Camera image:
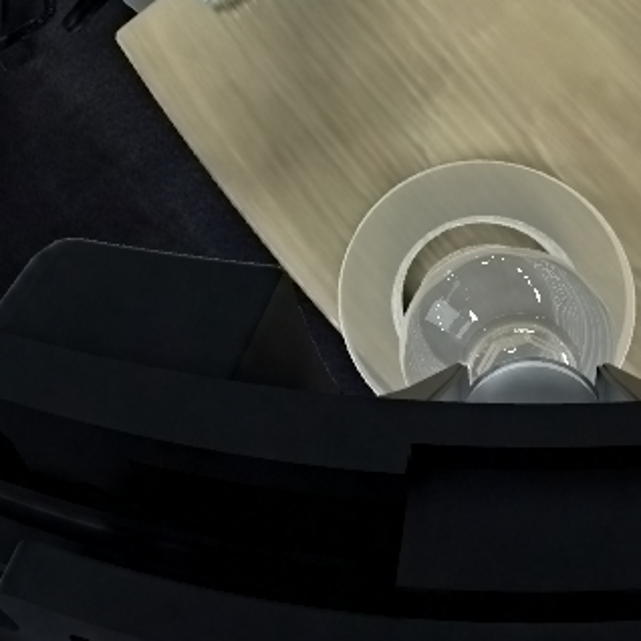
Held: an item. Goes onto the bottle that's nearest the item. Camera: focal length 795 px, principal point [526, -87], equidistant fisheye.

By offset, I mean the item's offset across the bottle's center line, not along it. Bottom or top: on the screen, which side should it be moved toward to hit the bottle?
top
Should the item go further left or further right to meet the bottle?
right
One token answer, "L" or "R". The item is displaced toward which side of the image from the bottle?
L
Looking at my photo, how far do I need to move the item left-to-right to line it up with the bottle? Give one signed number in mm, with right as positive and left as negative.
+2 mm
